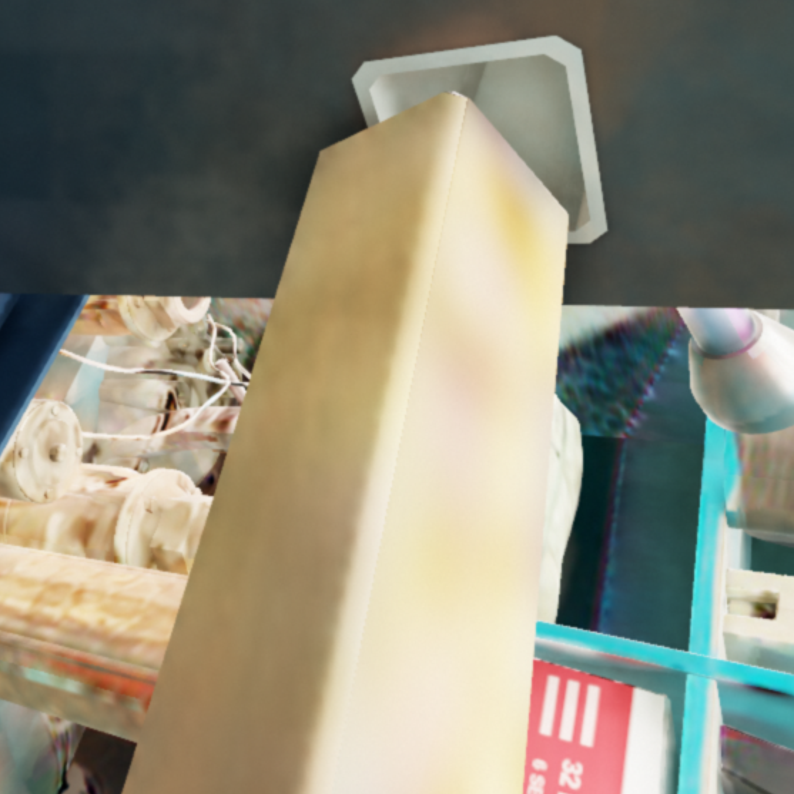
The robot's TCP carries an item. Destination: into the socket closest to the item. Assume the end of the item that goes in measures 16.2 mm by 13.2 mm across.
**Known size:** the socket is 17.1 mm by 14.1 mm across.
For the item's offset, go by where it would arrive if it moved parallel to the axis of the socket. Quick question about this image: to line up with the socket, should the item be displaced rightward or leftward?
It should be displaced rightward.
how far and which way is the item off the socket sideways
2.2 mm left
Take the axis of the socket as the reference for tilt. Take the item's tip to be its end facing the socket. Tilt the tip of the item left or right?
Right
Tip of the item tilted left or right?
Left
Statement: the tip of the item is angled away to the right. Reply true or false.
false
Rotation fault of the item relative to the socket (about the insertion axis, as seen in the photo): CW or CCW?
CCW
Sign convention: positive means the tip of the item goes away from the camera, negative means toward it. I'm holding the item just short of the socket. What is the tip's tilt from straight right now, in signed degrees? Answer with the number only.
-2.5
